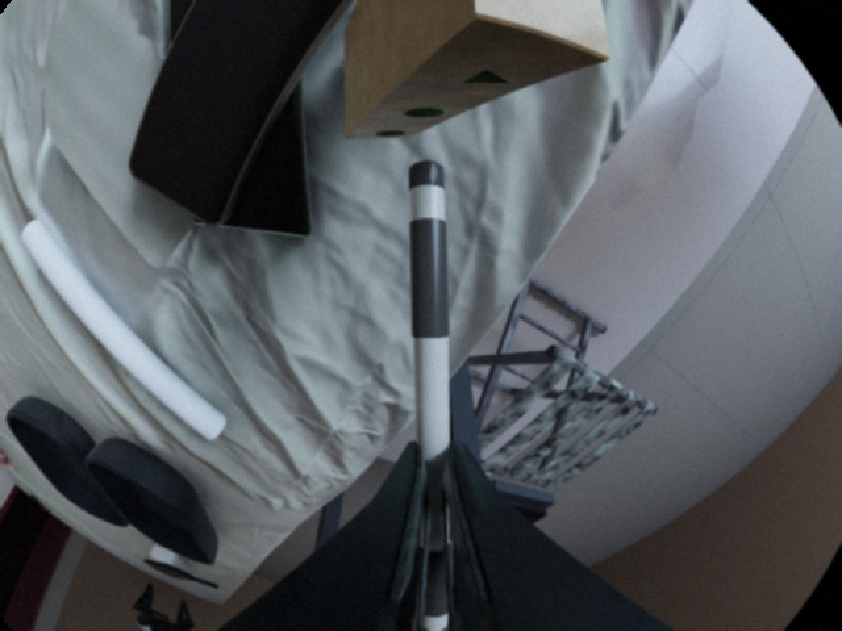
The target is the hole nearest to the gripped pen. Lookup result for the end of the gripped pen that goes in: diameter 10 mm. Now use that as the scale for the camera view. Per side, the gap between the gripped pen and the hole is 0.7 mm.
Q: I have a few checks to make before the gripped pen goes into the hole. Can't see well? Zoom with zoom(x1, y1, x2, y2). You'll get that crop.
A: zoom(300, 90, 530, 320)
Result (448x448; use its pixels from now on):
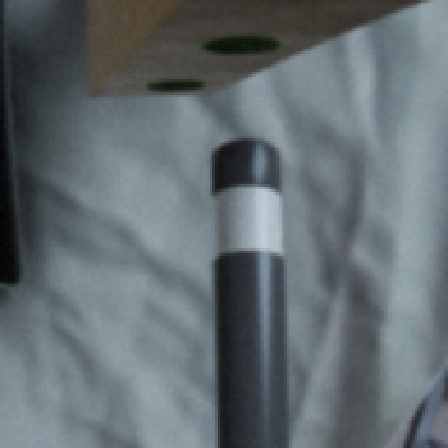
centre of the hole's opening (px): (241, 45)
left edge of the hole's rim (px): (200, 47)
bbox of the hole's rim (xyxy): [201, 36, 281, 54]
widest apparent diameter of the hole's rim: 79 px
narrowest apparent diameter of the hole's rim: 18 px
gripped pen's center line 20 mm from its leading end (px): (249, 284)
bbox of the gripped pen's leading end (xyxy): [211, 135, 280, 163]
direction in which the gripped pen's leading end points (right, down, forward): [-0.02, -1.00, -0.01]
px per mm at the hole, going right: 7.1
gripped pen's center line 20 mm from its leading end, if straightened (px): (249, 286)
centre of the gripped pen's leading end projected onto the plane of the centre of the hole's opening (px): (242, 46)

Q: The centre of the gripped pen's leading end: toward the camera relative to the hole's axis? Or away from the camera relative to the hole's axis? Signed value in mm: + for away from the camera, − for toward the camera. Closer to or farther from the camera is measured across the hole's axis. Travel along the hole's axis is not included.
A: 0.6

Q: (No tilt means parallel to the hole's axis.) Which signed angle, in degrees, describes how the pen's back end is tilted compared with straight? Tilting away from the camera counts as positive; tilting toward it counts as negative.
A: -19°
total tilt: 19 deg
